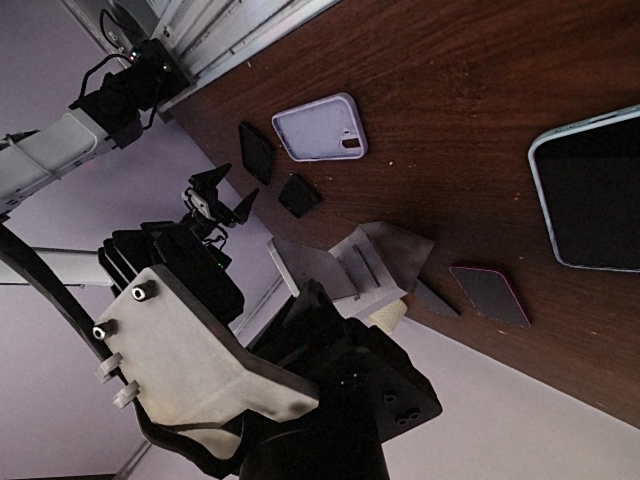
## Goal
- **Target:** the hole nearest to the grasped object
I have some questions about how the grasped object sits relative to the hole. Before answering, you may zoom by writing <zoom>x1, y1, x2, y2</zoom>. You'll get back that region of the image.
<zoom>220, 170, 390, 340</zoom>
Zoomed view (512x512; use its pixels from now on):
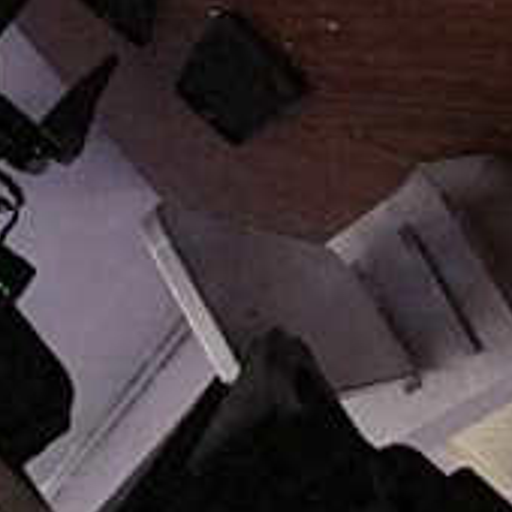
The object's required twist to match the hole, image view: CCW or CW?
CW
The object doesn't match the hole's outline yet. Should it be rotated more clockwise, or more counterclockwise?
It should be rotated more clockwise.
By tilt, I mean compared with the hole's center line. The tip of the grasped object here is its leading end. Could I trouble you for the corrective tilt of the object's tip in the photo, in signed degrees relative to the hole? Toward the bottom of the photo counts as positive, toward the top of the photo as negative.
+7°
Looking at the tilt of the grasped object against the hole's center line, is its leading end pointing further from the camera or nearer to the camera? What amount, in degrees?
Further, 13 deg
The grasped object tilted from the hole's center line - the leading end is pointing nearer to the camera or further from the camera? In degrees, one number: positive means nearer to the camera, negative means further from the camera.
-13
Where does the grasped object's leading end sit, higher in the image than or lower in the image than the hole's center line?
Higher
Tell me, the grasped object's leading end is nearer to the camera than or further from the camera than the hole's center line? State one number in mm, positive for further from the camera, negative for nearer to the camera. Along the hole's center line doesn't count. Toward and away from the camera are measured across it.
3
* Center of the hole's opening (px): [381, 322]
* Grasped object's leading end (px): [371, 312]
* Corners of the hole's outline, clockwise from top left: [345, 267], [358, 257], [423, 386], [407, 396]
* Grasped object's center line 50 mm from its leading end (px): [330, 310]
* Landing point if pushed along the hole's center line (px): [378, 316]
